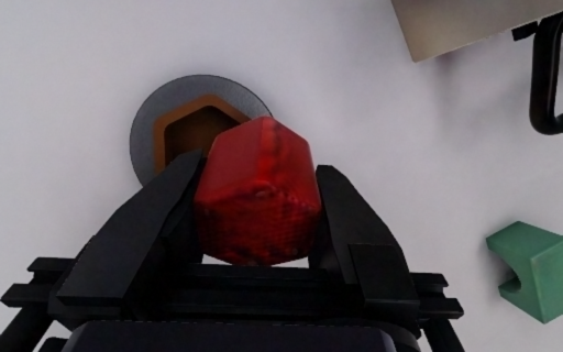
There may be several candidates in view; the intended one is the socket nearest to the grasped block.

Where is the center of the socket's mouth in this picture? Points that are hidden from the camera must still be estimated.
(209, 152)

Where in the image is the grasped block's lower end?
(262, 160)

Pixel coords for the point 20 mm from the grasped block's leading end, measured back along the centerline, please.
(259, 190)

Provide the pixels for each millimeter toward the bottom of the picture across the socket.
2.0

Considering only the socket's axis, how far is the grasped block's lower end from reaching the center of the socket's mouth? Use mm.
Can't tell exactly when looking along the axis: probably 11 to 24 mm. A side view would settle it.

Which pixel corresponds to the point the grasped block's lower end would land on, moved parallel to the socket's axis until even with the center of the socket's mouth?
(259, 155)

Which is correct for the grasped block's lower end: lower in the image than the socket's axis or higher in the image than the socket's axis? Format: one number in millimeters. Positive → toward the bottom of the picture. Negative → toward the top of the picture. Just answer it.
+1.8

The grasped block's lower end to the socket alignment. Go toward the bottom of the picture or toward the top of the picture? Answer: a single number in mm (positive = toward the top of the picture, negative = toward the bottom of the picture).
+1.8

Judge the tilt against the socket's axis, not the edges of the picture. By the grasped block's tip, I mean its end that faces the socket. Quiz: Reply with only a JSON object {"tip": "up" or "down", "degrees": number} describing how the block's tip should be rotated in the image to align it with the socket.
{"tip": "down", "degrees": 25.5}

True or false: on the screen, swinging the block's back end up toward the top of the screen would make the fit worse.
False

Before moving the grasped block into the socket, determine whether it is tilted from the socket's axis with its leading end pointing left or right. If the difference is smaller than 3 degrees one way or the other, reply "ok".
Right

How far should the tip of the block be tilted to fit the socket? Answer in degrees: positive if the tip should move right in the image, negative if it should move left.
-7.4°
